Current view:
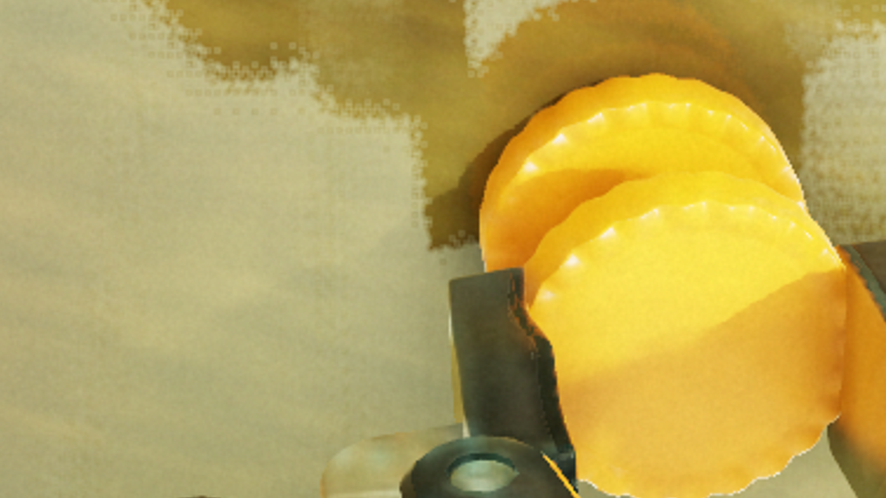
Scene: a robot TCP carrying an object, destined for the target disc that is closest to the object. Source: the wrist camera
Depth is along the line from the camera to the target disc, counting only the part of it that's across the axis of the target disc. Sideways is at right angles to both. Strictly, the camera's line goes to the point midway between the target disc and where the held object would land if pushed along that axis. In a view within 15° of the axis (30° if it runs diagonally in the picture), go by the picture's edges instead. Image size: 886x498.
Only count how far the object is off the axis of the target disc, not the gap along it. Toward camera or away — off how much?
1.7 mm away from the camera.
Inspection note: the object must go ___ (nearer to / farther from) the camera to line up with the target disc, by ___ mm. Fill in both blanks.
Nearer to, 1.7 mm
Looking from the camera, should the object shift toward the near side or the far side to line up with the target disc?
Near side
